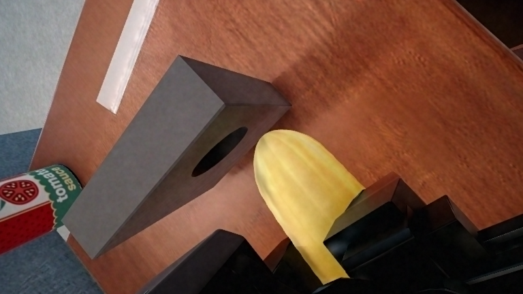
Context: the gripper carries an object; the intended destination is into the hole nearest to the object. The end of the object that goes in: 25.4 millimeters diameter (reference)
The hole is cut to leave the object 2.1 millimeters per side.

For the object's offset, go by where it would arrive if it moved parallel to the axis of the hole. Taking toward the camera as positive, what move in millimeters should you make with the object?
-14.7 mm

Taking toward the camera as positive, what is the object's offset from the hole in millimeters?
14.7 mm

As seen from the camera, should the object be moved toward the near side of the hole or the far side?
far

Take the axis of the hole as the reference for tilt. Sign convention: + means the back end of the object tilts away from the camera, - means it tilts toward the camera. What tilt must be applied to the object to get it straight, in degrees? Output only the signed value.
+2

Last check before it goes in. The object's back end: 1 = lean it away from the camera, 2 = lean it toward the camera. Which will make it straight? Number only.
1

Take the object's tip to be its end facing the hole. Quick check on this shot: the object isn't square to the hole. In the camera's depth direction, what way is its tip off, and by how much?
Away from the camera, 2°

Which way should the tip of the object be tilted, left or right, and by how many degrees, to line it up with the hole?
Left, 3 degrees

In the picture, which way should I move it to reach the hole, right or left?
left
